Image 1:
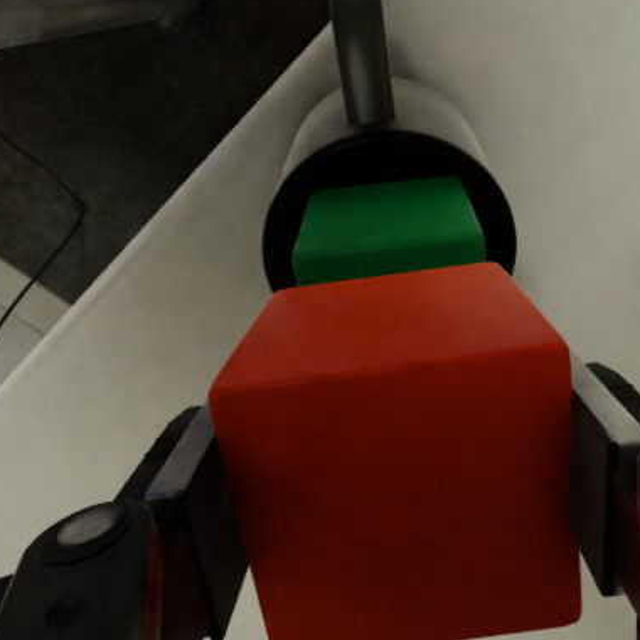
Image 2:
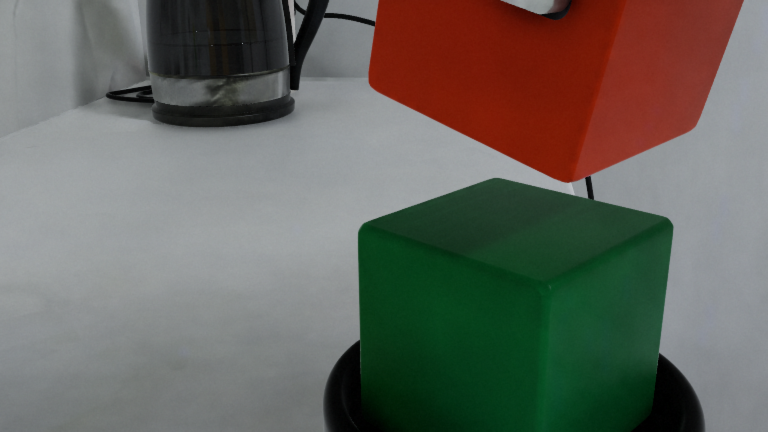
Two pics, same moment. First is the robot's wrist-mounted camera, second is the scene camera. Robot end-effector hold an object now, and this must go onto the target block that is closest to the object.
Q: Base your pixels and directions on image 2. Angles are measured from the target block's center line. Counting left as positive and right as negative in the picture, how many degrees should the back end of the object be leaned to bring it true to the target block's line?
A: 11°
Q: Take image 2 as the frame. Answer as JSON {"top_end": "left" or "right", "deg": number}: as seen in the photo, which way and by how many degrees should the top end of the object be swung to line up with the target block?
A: {"top_end": "left", "deg": 11}
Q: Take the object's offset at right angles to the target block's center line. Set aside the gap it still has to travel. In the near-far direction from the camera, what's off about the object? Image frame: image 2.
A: It's too near the camera.
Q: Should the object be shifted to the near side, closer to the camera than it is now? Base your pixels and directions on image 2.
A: No
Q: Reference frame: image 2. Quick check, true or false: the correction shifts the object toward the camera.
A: False
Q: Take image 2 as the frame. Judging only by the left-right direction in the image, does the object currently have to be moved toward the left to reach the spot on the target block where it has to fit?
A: Yes
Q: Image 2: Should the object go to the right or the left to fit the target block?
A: It should go to the left.
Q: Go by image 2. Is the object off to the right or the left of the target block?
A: It's off to the right.
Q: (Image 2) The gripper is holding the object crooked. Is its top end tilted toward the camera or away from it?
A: toward
